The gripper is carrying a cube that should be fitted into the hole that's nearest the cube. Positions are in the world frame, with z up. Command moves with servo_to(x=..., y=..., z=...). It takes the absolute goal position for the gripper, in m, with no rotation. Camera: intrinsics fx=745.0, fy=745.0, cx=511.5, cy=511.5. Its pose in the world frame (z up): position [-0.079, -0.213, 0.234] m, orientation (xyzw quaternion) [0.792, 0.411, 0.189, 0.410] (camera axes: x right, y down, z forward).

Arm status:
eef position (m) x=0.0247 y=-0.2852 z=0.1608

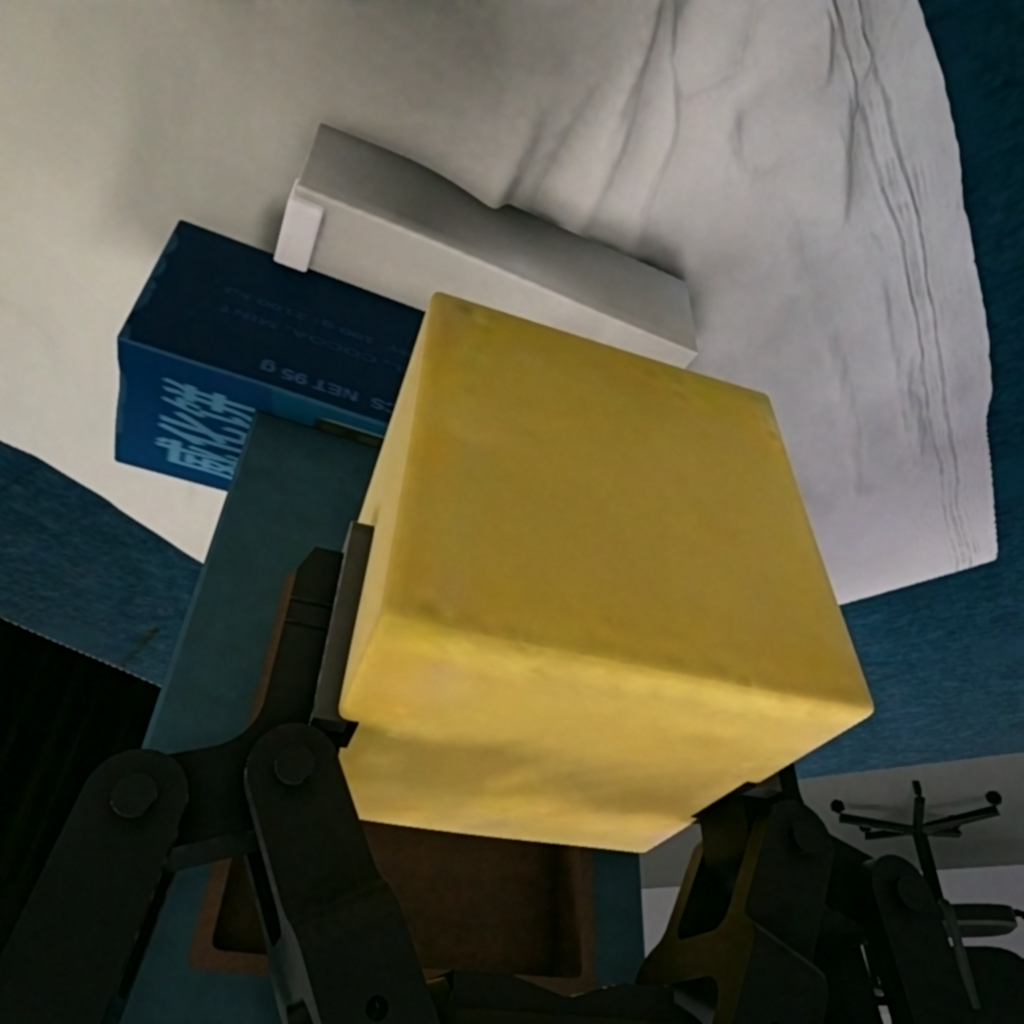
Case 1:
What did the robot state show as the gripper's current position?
x=0.0247 y=-0.2852 z=0.1608
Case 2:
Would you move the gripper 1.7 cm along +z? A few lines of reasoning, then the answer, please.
Now at x=0.0247 y=-0.2852 z=0.1608
Move by x=0.0000 y=0.0000 z=0.0170
x: 0.0247 + 0.0000 = 0.0247
y: -0.2852 + 0.0000 = -0.2852
z: 0.1608 + 0.0170 = 0.1778
Final answer: servo_to(x=0.0247, y=-0.2852, z=0.1778)
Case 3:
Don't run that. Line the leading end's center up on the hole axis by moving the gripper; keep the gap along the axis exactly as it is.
servo_to(x=0.0194, y=-0.2881, z=0.1787)
